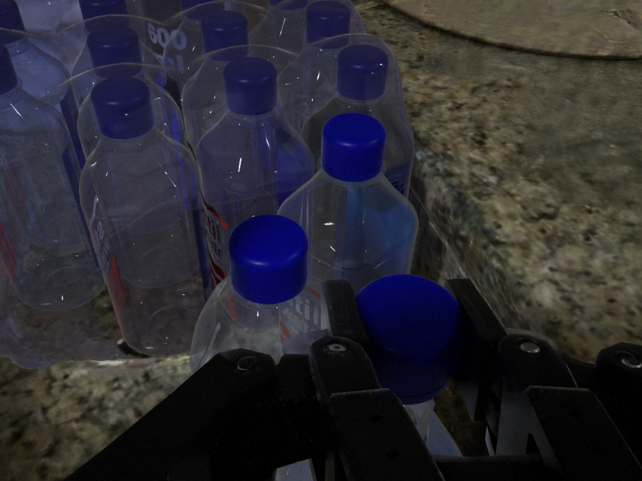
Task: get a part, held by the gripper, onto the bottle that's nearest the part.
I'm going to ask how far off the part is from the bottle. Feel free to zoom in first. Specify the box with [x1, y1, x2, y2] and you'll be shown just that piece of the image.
[270, 270, 470, 470]
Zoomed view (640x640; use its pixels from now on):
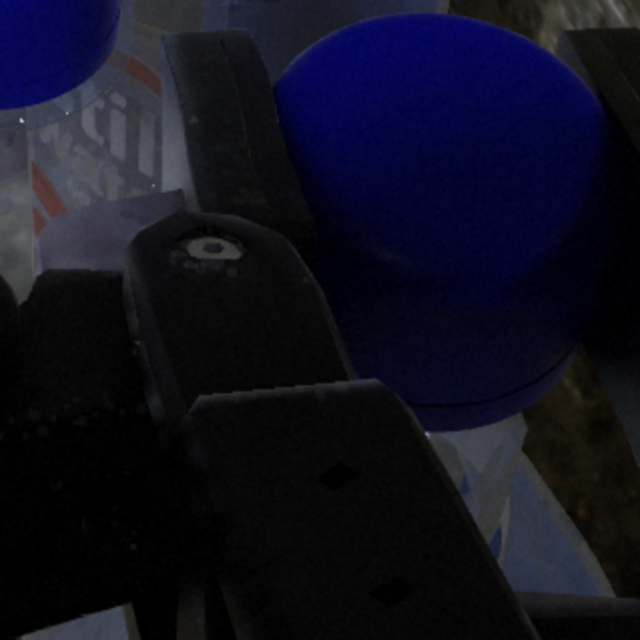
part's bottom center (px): (413, 283)
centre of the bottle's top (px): (390, 402)
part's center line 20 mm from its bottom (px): (444, 131)
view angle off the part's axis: 37 degrees
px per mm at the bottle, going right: 11.4
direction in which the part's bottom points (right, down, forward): [-0.03, 0.73, 0.68]
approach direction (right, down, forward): [-0.03, 0.73, 0.68]
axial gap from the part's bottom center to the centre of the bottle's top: 13.3 mm
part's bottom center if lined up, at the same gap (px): (407, 314)
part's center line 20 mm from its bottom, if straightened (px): (442, 130)
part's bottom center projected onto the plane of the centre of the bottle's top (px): (396, 372)
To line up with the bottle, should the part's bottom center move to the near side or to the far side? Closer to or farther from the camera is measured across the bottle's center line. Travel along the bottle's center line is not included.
near side
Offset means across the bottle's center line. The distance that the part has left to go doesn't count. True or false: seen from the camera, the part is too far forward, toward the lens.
False
